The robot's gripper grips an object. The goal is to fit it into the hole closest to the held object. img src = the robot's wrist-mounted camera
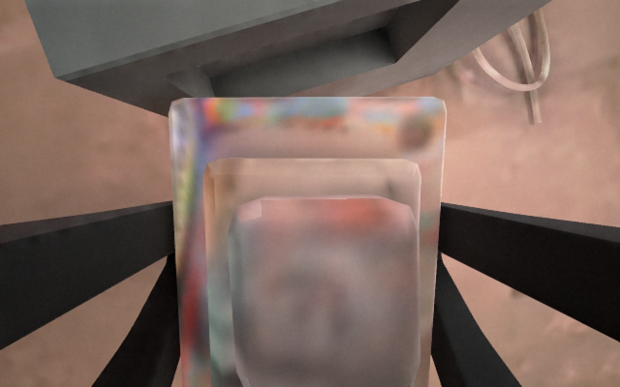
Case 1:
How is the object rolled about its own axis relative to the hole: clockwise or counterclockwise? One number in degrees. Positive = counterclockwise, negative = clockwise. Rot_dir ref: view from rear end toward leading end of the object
0.8

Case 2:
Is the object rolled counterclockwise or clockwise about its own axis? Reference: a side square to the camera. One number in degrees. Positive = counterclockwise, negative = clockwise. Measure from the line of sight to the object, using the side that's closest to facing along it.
-1.7

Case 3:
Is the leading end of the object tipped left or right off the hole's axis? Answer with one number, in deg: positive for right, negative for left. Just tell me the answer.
15.6

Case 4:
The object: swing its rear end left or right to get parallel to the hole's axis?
right

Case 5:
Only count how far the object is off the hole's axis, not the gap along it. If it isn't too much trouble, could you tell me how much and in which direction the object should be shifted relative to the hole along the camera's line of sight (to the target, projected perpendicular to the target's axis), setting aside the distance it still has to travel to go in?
3.7 mm toward the camera

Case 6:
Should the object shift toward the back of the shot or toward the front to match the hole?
Toward the front

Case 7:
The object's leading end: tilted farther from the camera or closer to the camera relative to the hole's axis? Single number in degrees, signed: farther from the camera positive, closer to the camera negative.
1.0
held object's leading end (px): (306, 111)
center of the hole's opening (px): (312, 67)
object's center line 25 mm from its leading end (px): (308, 207)
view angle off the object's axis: 81.5°
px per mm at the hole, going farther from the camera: 1.2
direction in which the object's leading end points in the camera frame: [-0.02, -0.99, -0.12]
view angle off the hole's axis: 75.0°
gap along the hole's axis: 8.7 mm
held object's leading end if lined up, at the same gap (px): (322, 103)
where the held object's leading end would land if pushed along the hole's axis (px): (296, 77)
